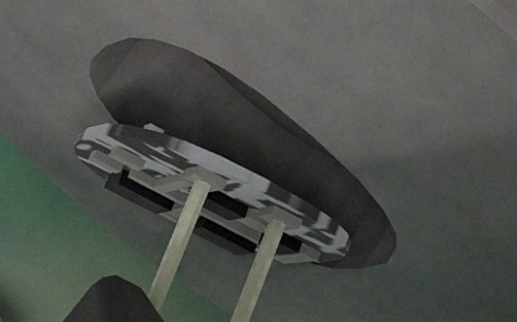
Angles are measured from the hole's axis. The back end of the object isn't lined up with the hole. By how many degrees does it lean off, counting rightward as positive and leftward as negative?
+12°
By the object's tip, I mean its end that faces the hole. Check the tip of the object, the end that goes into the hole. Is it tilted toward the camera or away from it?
Toward the camera
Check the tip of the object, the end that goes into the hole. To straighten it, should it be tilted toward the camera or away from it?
Away from it
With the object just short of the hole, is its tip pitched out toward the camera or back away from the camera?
Out toward the camera
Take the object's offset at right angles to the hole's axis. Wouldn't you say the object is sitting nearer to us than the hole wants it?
No
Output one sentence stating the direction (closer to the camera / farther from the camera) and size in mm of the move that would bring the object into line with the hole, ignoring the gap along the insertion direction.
Move it 2 mm closer to the camera.
